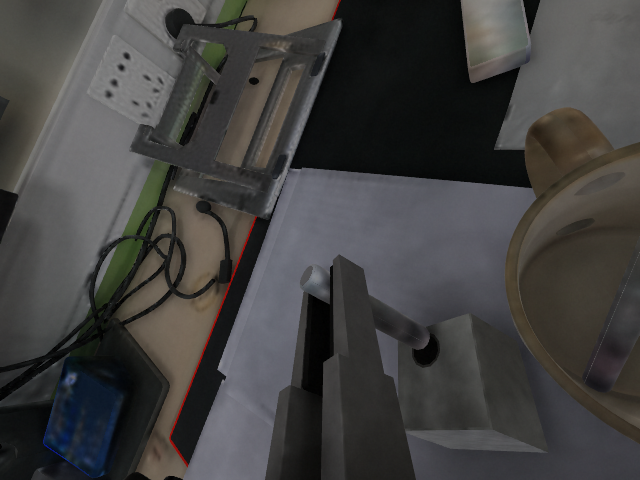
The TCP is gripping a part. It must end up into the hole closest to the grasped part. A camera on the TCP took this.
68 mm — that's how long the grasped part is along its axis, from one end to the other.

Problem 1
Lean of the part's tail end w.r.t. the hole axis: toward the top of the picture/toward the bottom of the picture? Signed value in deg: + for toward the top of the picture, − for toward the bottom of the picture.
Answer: 1
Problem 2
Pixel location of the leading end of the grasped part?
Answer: [420, 338]
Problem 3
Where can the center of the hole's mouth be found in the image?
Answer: [425, 349]
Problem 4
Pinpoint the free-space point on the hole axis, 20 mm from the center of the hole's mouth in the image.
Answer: [395, 334]
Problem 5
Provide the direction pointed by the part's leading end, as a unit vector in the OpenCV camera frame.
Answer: [0.80, 0.49, 0.34]
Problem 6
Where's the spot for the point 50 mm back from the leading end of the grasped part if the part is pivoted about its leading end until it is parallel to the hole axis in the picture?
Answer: [338, 296]
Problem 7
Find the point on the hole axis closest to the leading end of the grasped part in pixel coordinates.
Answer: [417, 345]
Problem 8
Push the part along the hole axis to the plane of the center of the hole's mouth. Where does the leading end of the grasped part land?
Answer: [428, 342]
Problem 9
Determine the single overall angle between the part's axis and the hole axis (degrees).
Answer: 1°
